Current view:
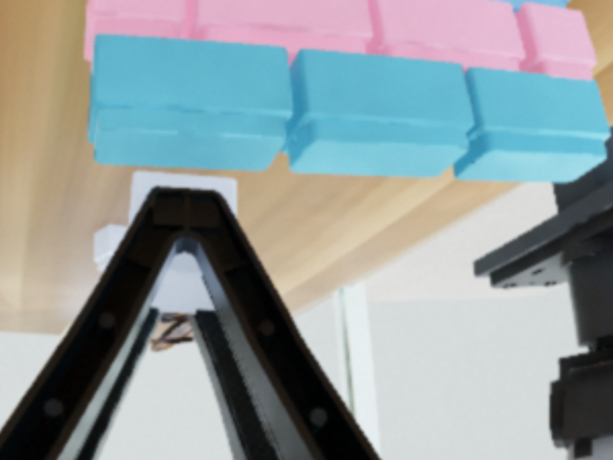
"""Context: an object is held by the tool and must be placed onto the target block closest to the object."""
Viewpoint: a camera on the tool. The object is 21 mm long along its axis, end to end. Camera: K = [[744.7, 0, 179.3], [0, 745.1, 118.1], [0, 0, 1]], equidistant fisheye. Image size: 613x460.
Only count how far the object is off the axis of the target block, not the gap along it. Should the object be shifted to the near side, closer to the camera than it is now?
Yes
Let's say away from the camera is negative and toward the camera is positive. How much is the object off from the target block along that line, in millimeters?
-4 mm
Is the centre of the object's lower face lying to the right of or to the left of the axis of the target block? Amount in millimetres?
Left, 2 mm
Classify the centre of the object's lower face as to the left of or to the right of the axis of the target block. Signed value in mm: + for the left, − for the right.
2
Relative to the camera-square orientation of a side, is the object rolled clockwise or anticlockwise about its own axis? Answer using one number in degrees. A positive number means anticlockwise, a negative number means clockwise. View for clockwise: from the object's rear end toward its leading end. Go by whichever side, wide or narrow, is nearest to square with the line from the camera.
-3.9
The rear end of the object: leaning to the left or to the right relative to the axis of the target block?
Left
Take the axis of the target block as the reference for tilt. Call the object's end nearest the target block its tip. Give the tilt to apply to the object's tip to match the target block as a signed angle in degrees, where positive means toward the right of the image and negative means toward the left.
-2.6°
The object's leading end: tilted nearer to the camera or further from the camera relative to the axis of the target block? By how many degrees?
Further, 14.0°
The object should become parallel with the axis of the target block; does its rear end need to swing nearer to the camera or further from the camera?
Further
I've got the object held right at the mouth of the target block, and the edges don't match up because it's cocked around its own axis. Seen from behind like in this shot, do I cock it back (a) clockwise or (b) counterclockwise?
a
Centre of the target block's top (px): (187, 152)
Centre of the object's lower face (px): (180, 202)
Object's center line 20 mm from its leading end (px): (177, 290)
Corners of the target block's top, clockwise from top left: (97, 128), (289, 138), (266, 172), (92, 164)
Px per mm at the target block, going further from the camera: 2.0
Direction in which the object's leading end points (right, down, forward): [0.03, -0.76, 0.64]
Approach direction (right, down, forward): [-0.02, -0.90, 0.44]
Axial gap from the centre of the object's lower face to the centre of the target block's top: 9 mm
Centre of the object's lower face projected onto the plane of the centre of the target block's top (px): (179, 160)
